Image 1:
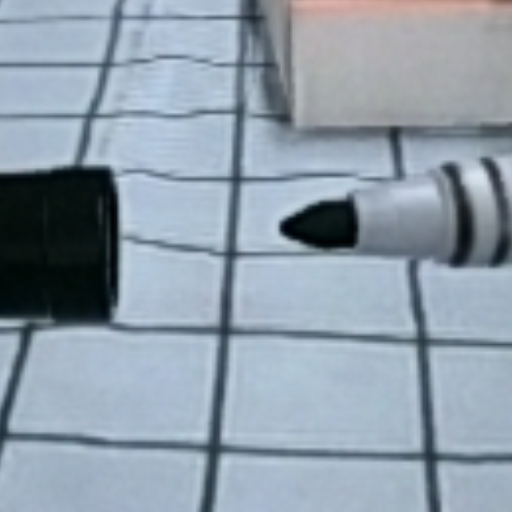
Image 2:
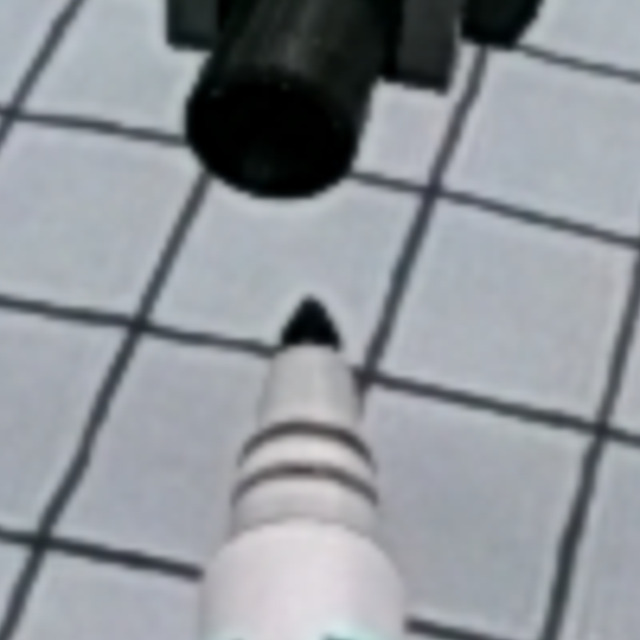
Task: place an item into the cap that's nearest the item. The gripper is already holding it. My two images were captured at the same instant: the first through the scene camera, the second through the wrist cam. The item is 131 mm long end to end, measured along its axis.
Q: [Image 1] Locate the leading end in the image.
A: [280, 228]

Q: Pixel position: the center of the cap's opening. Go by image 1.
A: [114, 245]

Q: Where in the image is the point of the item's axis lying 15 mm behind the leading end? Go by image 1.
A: [411, 218]

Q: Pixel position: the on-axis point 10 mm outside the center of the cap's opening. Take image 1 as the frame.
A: [211, 243]

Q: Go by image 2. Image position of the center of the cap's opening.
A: [268, 138]

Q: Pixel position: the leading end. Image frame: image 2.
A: [311, 302]

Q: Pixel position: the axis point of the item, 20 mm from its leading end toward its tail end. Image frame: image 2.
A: [305, 479]

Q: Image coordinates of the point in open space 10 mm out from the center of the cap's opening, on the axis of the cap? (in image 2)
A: [242, 205]

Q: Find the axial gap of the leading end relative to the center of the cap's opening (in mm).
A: 17.4

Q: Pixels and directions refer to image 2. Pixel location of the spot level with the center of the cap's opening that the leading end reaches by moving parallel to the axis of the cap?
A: [351, 179]

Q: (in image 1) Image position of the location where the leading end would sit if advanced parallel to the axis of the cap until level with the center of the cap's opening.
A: [120, 230]

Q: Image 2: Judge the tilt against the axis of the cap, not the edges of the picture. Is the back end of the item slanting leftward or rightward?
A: It slants rightward.

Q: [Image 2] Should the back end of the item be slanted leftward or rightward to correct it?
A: It should be slanted leftward.

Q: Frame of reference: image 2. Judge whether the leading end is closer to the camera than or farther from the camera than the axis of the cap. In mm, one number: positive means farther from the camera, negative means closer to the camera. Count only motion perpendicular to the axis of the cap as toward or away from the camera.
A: 1.6

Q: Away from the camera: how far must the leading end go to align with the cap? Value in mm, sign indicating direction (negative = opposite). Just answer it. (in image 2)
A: -1.6
